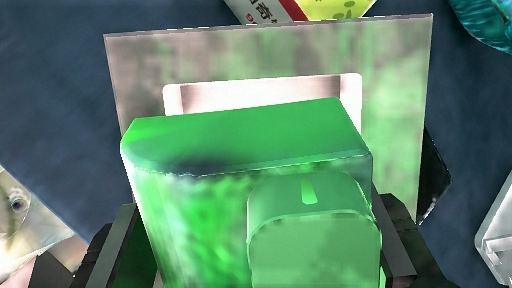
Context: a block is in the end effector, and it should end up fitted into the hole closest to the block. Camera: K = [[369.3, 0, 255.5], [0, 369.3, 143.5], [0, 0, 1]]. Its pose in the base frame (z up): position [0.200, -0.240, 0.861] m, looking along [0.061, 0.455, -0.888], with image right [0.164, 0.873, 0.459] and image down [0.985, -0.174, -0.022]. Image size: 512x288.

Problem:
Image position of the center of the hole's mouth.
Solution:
(267, 179)
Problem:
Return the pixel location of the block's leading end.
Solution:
(248, 199)
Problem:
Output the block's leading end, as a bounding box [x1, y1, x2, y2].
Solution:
[132, 94, 341, 279]
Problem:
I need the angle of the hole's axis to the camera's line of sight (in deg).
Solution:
24°
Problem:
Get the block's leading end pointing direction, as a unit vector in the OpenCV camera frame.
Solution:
[-0.01, -0.45, 0.89]
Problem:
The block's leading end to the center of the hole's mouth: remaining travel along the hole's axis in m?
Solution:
0.0072 m
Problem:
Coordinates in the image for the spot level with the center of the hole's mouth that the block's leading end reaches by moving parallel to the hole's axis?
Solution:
(248, 189)
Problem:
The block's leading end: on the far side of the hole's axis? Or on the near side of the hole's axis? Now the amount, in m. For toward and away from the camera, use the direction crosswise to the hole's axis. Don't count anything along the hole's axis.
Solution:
far side, 0.0037 m
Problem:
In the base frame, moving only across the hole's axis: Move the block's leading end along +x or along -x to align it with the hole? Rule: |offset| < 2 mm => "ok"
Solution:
-x
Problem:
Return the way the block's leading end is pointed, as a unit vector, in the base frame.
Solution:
[-0.39, 0.47, -0.79]
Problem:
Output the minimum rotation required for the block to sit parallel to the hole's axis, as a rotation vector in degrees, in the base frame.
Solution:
[-2, -7, -4]
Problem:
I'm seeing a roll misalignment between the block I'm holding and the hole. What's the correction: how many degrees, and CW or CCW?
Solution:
3° CW
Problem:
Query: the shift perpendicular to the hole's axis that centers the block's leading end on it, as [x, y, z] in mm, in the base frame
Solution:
[-2.8, 5.9, 4.1]
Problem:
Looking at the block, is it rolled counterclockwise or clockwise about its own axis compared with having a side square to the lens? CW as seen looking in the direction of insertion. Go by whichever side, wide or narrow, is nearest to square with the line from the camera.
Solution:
counterclockwise
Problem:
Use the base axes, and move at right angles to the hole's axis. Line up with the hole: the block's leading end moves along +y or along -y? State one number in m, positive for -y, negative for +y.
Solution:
-0.0059
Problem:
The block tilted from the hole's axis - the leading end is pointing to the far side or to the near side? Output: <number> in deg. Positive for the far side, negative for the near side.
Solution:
-8
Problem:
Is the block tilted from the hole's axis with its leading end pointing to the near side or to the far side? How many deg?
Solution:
near side, 8°
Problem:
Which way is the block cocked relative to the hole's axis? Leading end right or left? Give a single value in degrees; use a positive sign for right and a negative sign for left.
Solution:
+1
